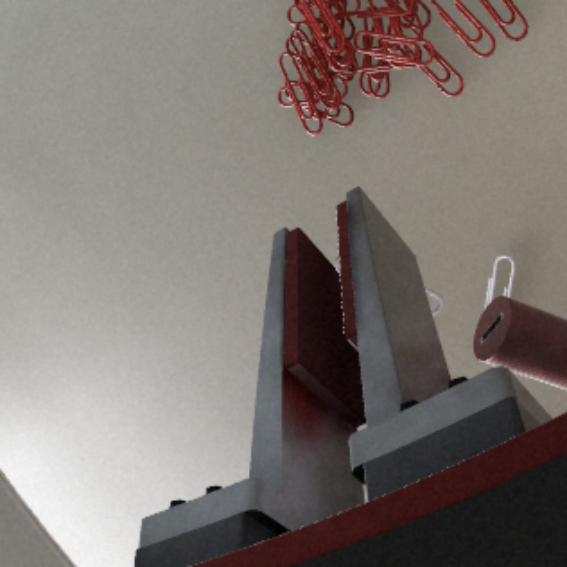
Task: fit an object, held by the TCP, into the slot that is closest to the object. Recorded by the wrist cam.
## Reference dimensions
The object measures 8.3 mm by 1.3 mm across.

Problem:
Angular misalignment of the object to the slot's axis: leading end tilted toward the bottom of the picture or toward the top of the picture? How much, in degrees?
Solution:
Down, 3 deg
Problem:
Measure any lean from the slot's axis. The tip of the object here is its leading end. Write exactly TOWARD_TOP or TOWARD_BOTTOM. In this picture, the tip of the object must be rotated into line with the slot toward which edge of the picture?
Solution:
TOWARD_TOP
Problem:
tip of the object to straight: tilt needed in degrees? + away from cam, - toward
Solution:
-6°
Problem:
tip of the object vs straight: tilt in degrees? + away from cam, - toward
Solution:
+6°
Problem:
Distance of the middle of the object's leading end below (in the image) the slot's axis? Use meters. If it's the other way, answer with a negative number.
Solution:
0.000
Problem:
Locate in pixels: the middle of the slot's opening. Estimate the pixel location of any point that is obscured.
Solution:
(491, 328)
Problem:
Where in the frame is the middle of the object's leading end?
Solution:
(441, 310)
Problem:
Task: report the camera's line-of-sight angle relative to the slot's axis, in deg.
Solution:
64 deg
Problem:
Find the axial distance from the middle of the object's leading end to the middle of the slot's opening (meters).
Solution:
0.014 m
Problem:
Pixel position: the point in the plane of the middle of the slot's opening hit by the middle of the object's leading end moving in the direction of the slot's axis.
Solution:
(491, 329)
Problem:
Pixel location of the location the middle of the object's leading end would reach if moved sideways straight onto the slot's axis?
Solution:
(441, 309)
